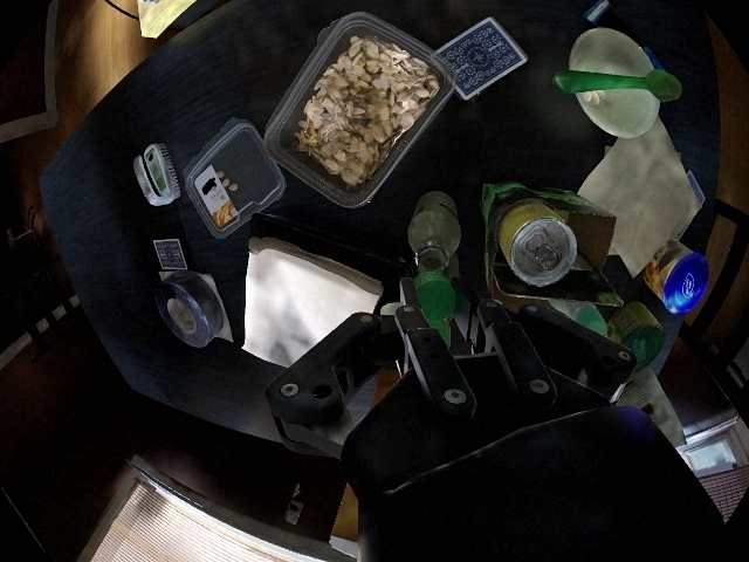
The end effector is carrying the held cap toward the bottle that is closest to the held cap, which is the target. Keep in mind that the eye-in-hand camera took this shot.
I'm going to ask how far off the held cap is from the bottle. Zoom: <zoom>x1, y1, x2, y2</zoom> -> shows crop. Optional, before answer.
<zoom>370, 220, 490, 340</zoom>
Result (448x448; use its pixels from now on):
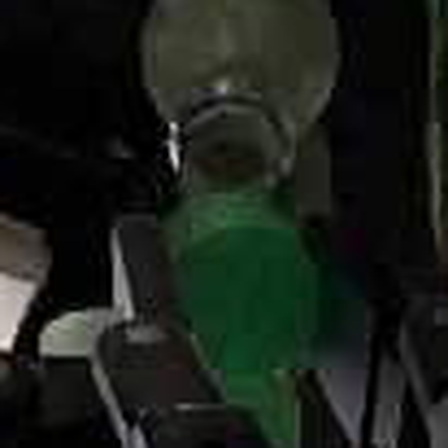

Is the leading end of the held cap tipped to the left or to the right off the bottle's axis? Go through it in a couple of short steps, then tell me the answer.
Leading end at (220, 266)
10 mm back along its center line: (232, 289)
If it were straight, that would be at (217, 299)
The difference has a component of 13.9 px to the right
At about 6.43 px/mm, that's 13.9 / 6.43 = 2.2 mm
Its back end leans asin(2.2 / 10) = 13° that way, so its leading end points to the left
Answer: left

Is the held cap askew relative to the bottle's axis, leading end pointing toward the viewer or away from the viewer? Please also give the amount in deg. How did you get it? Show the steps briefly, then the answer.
Leading end at (220, 266)
10 mm back along its center line: (232, 289)
If it were straight, that would be at (217, 299)
The difference has a component of 10.5 px toward the viewer
At about 5.55 px/mm, that's 10.5 / 5.55 = 1.9 mm
Its back end leans asin(1.9 / 10) = 11° that way, so its leading end points away from the viewer
Answer: 11° away

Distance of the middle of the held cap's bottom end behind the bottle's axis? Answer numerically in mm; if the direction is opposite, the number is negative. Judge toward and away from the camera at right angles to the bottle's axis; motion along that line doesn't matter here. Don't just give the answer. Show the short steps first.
Leading end at (220, 266), bottle at (228, 181)
Gap along the axis ≈ 30.9 mm
Pushed straight on, it lands at (229, 183)
Its miss has a component of 1.8 px away from the viewer
Scale that way ≈ 4.84 px/mm
Offset = 1.8 / 4.84 = 0.4 mm
Answer: +0.4

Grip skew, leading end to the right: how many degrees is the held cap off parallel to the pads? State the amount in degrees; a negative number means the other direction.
0
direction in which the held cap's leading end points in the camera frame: [-0.01, -0.31, 0.95]
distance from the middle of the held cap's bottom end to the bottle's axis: 0.4 mm
